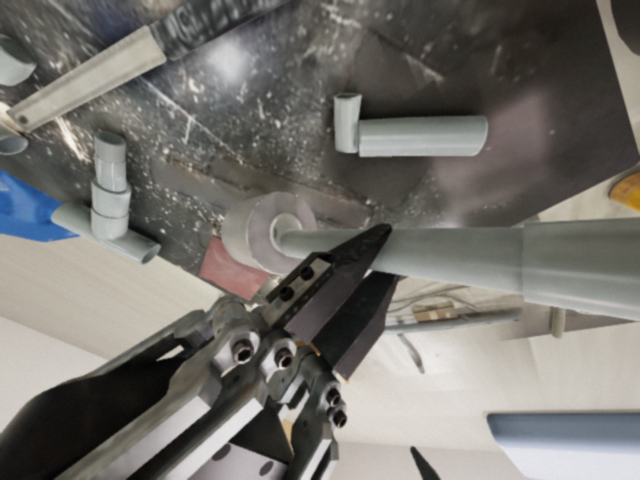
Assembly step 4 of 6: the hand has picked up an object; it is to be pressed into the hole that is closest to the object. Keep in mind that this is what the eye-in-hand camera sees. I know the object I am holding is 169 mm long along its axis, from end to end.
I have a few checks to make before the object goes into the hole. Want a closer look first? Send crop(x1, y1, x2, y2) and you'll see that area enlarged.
crop(240, 180, 360, 300)
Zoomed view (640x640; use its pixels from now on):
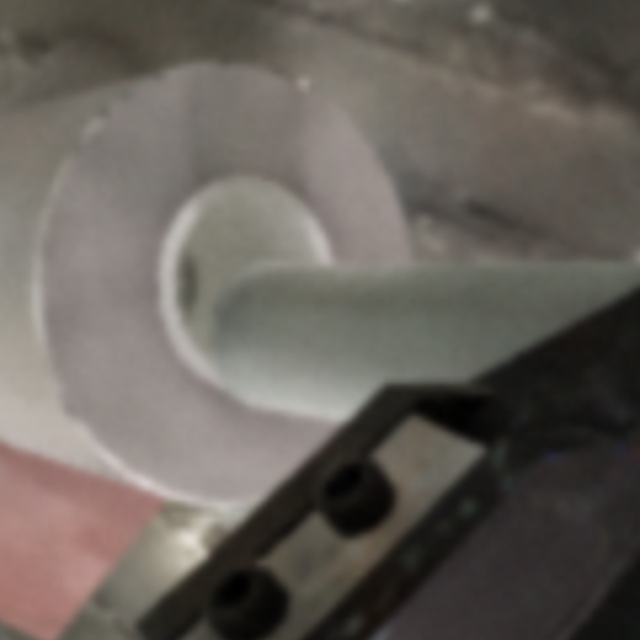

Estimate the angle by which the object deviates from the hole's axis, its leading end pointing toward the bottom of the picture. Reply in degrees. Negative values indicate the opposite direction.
1

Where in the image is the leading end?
(265, 335)

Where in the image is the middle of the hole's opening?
(251, 285)

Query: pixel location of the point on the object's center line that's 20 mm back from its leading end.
(348, 341)

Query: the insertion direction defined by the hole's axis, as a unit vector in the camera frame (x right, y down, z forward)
[-0.68, -0.04, 0.73]

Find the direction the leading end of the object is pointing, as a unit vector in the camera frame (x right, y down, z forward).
[-0.68, -0.03, 0.74]

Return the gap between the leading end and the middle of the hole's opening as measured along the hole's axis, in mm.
2.2 mm

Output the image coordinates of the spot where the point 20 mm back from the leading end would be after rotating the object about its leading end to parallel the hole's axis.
(350, 343)

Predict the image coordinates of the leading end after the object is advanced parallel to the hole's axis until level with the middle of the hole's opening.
(256, 334)

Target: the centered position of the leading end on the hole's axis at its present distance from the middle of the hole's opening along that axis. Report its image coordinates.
(260, 286)

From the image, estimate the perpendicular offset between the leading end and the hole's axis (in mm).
7.3 mm
